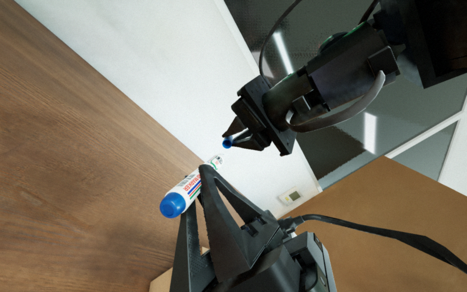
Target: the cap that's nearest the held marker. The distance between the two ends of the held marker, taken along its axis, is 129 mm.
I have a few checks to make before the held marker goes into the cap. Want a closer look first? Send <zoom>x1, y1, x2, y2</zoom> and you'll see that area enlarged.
<zoom>190, 100, 290, 200</zoom>
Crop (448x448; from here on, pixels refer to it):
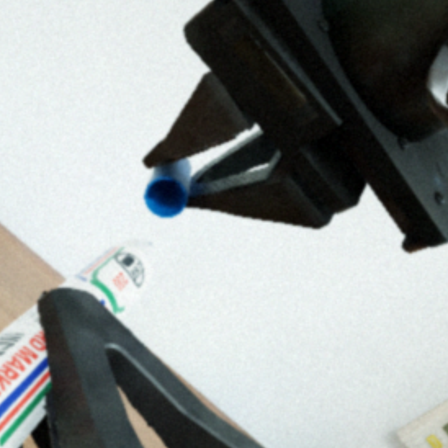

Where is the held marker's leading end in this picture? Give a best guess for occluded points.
(149, 245)

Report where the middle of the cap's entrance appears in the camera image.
(165, 197)

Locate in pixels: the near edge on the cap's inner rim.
(170, 180)

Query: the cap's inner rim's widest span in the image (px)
39 px

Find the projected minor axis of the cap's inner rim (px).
36 px

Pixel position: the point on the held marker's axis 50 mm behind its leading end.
(98, 295)

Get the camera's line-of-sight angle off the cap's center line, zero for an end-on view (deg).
18.9 degrees

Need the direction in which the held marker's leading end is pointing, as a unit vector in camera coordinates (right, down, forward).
[0.18, -0.19, 0.97]

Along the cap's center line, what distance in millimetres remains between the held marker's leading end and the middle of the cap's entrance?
26 mm

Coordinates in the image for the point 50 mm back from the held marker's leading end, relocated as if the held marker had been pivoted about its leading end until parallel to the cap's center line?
(127, 322)

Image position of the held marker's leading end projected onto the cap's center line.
(158, 223)

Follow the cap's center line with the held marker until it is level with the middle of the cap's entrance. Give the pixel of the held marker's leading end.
(157, 217)

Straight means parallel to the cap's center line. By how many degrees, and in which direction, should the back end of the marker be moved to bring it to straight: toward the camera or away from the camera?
5.4°, away from the camera

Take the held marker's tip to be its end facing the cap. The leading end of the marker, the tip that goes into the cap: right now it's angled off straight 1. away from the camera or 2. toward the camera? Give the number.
1

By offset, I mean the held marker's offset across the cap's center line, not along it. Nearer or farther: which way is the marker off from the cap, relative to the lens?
Farther

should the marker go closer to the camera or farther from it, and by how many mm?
closer to the camera, 8 mm
